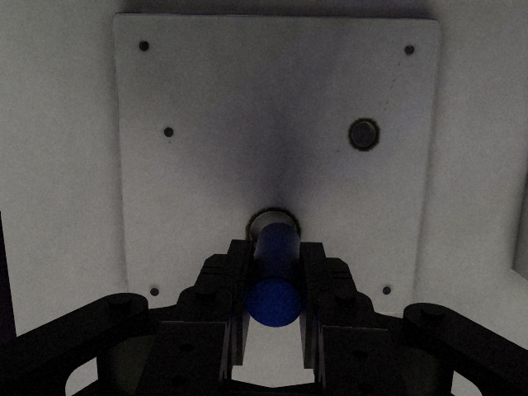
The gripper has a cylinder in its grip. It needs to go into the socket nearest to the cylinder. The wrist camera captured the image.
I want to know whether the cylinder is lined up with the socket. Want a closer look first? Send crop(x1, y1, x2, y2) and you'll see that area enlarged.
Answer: crop(230, 210, 360, 340)
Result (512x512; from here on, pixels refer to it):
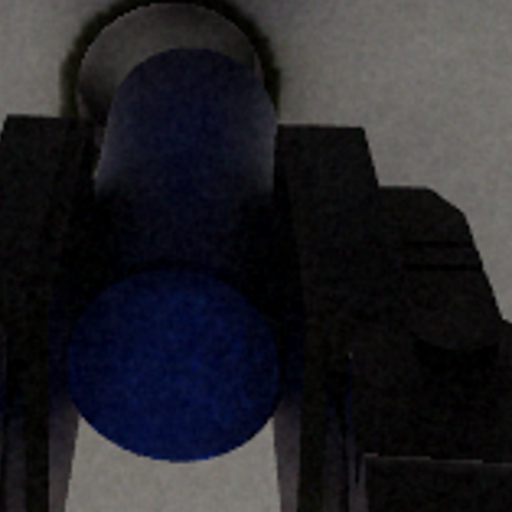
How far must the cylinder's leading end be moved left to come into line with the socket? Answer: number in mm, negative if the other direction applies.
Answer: 1.5
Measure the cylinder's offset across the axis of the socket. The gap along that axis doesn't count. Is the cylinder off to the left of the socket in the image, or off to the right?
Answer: It's off to the right.
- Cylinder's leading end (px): [193, 126]
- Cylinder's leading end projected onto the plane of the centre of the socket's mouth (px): [190, 113]
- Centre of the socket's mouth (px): [170, 93]
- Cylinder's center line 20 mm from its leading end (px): [187, 207]
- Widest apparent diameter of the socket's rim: 189 px
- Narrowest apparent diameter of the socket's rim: 175 px
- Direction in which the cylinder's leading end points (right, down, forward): [0.05, -0.25, 0.97]
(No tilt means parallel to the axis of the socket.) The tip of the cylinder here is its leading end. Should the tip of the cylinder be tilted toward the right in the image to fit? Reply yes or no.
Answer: no
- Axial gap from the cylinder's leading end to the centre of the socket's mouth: 3.4 mm
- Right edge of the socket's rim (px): [263, 75]
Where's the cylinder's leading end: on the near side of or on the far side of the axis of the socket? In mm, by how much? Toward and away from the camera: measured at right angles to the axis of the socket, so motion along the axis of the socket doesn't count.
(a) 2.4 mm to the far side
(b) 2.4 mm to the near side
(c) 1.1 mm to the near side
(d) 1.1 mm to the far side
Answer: a
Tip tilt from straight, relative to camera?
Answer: 2° away from the camera.
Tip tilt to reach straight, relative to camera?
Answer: 2° toward the camera.
